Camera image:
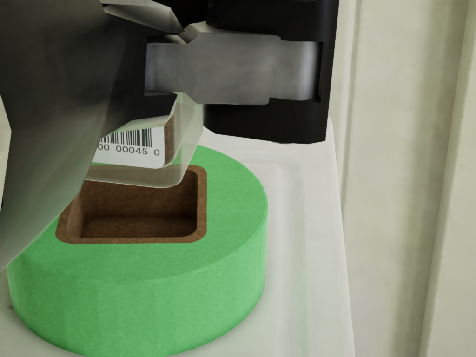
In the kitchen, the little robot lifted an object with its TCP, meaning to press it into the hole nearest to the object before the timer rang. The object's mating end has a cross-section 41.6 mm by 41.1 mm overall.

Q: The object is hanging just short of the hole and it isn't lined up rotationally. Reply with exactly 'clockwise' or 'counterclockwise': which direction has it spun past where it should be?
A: clockwise
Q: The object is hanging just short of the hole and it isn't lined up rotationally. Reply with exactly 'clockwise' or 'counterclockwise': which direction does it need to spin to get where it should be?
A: counterclockwise
